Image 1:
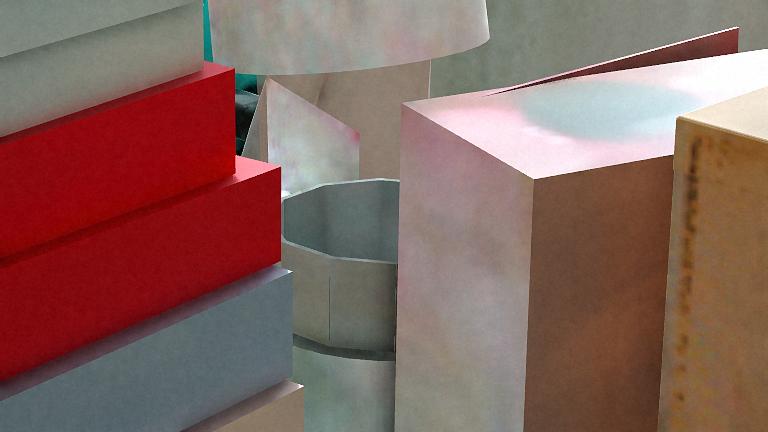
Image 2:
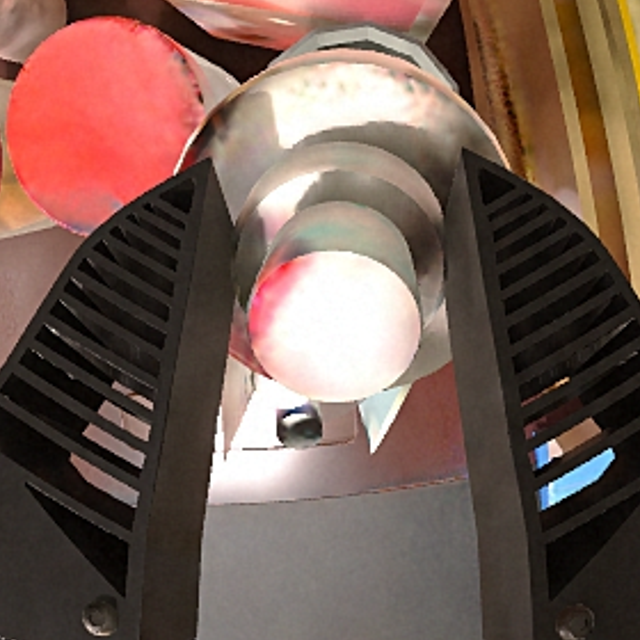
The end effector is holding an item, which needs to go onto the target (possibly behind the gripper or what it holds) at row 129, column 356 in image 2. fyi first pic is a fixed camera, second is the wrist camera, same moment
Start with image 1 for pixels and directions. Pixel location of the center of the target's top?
(387, 218)
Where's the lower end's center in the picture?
(351, 50)
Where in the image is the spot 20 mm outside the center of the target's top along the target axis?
(389, 132)
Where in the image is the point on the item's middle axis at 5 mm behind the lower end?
(349, 27)
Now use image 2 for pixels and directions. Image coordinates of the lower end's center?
(344, 206)
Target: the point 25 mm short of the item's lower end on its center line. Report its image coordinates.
(341, 247)
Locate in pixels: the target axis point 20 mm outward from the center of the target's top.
(356, 126)
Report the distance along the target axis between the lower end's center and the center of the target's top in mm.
35 mm
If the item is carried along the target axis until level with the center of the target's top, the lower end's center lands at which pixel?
(348, 193)
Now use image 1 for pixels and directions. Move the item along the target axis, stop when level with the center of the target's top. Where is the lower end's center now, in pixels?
(349, 197)
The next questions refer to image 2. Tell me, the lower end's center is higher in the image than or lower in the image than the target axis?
Lower
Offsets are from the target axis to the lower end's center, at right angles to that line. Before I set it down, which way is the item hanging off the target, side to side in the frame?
Left
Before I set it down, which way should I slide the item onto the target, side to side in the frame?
Right
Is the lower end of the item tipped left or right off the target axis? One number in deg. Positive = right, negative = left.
0
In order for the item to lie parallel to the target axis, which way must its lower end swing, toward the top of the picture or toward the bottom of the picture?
Down
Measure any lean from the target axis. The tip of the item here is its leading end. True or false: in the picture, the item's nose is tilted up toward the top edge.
True
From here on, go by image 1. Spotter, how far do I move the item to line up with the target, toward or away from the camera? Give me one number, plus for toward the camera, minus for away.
+14 mm
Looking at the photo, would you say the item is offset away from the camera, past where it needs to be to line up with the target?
Yes
